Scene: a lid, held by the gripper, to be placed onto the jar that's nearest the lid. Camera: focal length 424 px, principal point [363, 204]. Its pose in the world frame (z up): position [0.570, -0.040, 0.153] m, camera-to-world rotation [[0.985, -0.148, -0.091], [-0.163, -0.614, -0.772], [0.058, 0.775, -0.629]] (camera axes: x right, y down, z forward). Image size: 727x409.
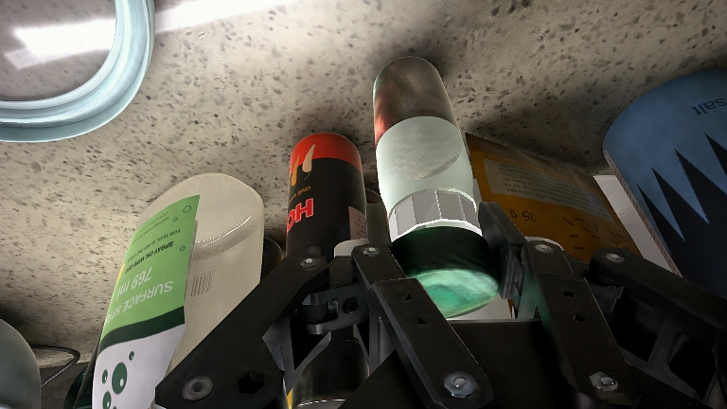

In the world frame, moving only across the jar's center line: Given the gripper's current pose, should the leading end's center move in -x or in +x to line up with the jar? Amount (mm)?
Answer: +x, 2.0 mm

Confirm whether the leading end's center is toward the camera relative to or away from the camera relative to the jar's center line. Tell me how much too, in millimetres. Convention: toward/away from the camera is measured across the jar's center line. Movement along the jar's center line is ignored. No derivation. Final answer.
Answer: toward, 2.7 mm

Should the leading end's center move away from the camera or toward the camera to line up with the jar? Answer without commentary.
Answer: away

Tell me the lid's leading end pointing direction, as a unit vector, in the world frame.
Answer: [0.03, 0.01, -1.00]

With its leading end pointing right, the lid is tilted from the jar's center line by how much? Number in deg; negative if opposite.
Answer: +2

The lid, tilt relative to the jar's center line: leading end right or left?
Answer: right

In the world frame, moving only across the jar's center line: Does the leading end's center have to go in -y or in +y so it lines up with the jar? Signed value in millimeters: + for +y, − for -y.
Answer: -2.6

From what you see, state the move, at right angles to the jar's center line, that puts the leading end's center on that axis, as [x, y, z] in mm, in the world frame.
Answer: [2.0, -2.6, 0.0]

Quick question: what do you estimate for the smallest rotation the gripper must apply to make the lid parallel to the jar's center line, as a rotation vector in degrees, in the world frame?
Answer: [0, 2, 0]

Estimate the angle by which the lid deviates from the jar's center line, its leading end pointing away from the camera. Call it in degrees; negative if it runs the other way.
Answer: 0

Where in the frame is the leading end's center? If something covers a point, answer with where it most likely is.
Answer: [434, 256]

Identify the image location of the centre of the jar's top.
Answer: [437, 246]

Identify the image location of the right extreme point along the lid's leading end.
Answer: [490, 248]

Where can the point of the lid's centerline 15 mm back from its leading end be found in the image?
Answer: [440, 292]

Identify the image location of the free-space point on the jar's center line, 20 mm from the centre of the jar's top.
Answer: [446, 291]

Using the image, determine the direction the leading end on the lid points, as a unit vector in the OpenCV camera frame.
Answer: [-0.03, -0.78, 0.62]

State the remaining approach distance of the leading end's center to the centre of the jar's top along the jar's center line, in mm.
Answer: 6.2 mm

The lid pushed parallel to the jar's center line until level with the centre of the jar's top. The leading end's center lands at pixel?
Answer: [432, 243]

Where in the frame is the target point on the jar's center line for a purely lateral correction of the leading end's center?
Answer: [440, 259]
